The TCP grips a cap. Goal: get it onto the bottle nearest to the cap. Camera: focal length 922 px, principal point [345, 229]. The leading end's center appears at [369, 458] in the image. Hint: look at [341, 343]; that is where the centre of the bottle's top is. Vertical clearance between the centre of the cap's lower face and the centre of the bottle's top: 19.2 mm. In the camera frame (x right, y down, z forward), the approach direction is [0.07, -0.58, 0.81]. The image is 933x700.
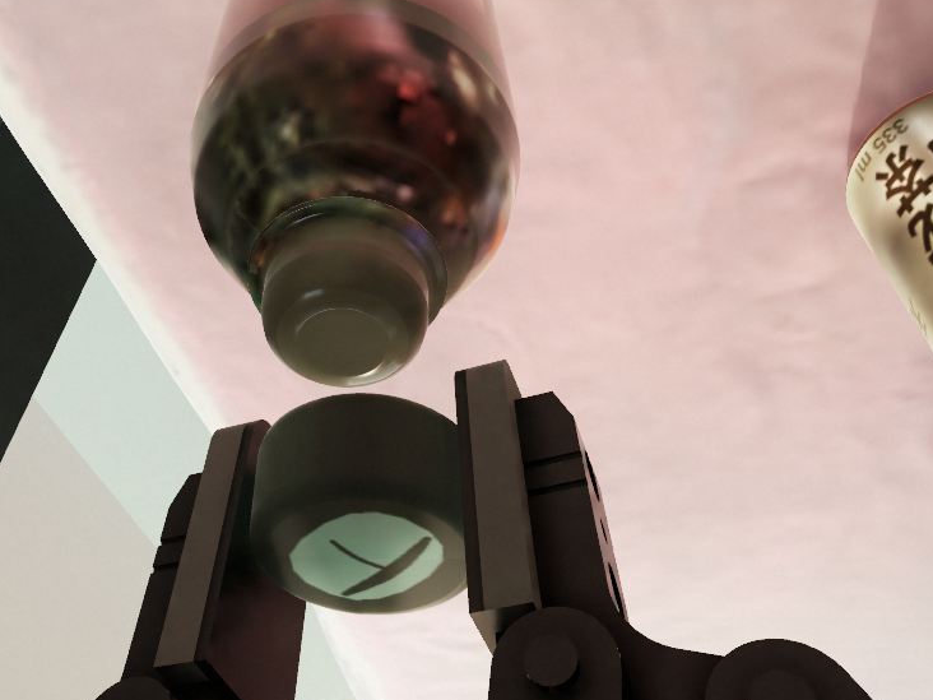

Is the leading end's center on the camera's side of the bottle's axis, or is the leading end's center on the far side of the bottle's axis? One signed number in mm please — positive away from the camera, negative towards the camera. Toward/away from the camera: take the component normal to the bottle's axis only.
3
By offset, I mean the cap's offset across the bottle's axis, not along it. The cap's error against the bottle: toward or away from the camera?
Away
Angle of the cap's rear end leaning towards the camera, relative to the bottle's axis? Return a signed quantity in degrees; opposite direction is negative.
-1.5
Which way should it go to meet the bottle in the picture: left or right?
Left
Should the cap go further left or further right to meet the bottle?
left
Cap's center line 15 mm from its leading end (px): [365, 557]
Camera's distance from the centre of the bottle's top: 13.9 cm
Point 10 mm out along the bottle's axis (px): [336, 391]
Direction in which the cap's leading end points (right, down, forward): [0.06, -0.60, 0.80]
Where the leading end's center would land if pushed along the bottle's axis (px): [375, 359]
